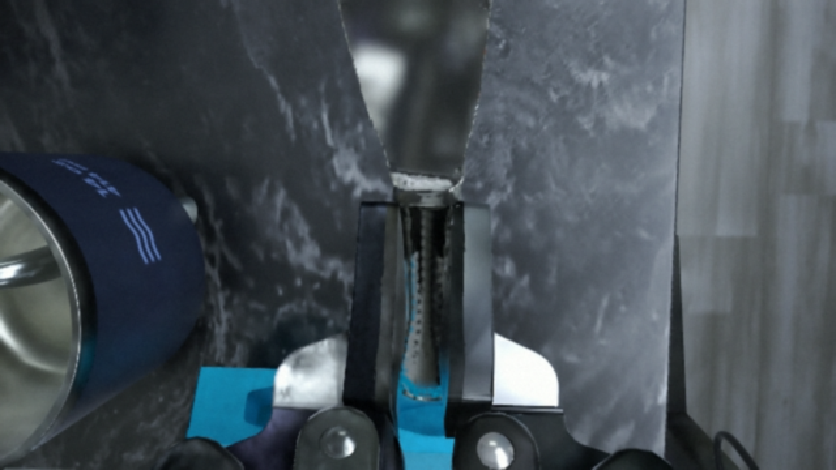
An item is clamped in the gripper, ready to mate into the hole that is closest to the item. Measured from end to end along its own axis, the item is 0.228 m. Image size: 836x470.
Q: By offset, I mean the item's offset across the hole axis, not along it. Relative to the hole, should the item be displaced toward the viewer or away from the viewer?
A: Toward the viewer
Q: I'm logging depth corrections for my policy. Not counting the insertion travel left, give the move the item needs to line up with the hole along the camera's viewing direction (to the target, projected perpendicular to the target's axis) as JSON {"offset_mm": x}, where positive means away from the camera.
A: {"offset_mm": -1.6}
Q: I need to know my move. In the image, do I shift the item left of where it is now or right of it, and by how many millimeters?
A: Right of it, 2.6 mm
